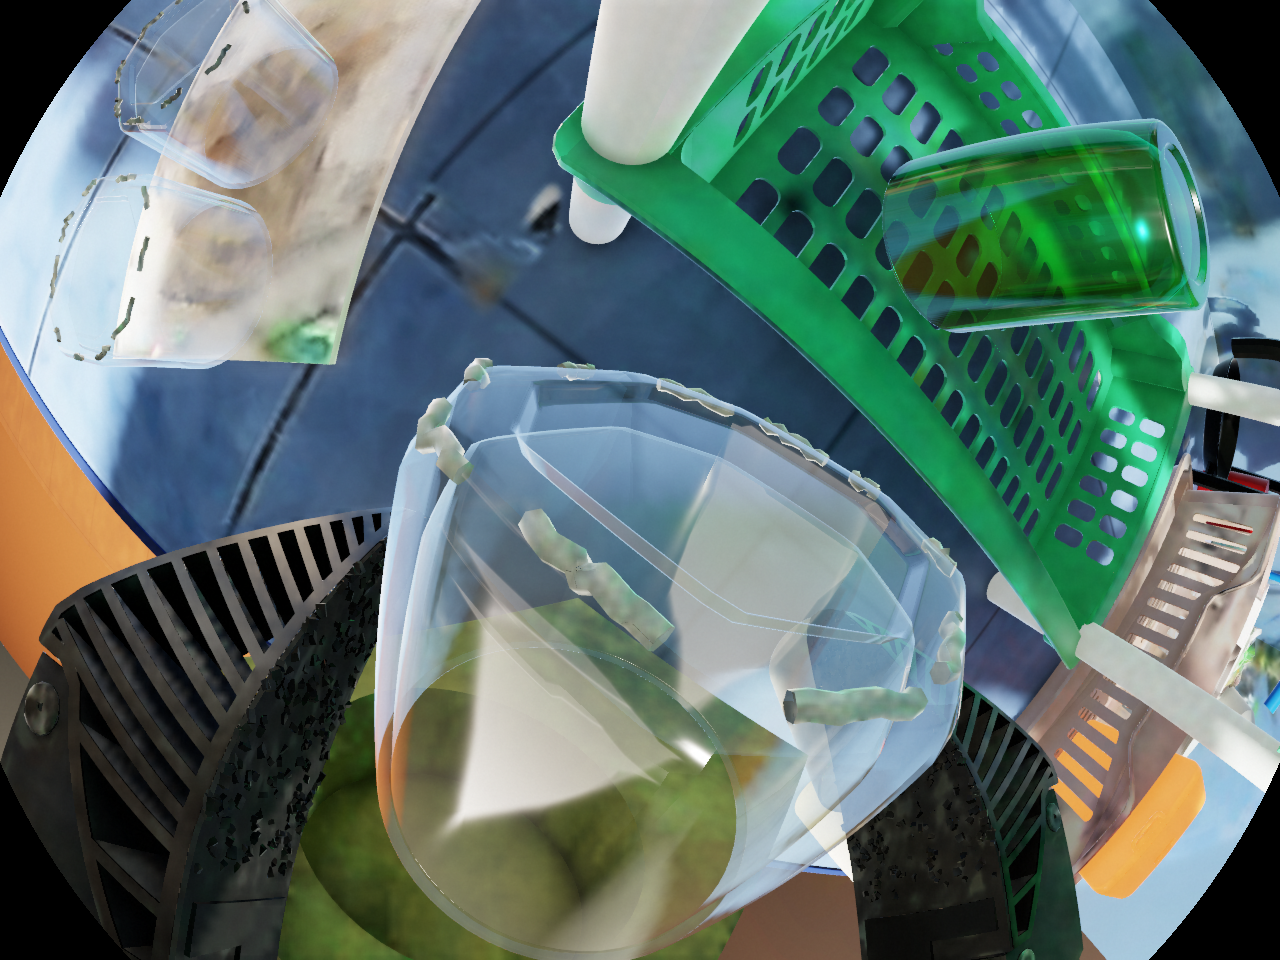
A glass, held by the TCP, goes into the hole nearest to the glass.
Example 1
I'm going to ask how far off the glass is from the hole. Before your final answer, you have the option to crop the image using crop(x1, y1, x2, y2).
crop(80, 240, 800, 960)
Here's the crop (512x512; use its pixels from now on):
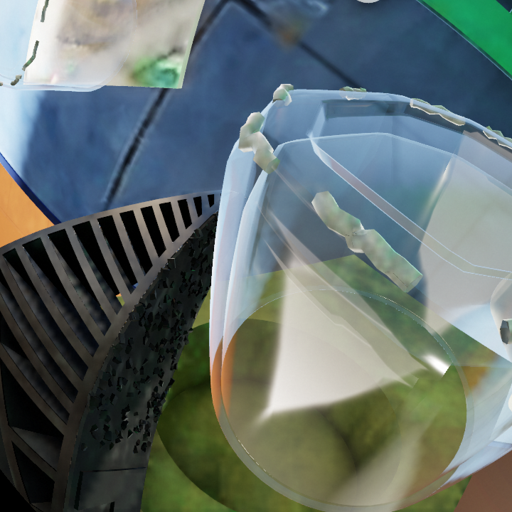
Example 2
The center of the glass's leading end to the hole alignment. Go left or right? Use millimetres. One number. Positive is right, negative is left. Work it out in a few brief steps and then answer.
Leading end at (351,383), hole at (282,405)
Gap along the axis ≈ 18.0 mm
Pushed straight in, it lands at (330,417)
Its miss has a component of 47.2 px right
Scale that way ≈ 3.43 px/mm
Offset = 47.2 / 3.43 = 13.8 mm
Final answer: -13.8
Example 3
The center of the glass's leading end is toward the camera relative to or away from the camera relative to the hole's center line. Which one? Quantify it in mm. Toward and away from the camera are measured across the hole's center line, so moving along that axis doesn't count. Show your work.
Leading end at (351,383), hole at (282,405)
Gap along the axis ≈ 18.0 mm
Pushed straight in, it lands at (330,417)
Its miss has a component of 11.6 px away from the camera
Scale that way ≈ 2.45 px/mm
Offset = 11.6 / 2.45 = 4.7 mm
Final answer: away, 4.7 mm
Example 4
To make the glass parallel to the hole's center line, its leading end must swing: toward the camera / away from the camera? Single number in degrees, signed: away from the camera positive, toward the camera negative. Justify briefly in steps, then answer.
If it were straight, the glass would be seen about 46° from end-on
It's seen about 30° from end-on
Its rear end leans 46 - 30 = 16° toward the camera, so its leading end points away from the camera
Final answer: -16
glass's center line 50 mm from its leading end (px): (425,255)
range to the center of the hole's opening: 10.9 cm
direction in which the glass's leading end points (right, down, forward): [-0.34, 0.85, 0.41]
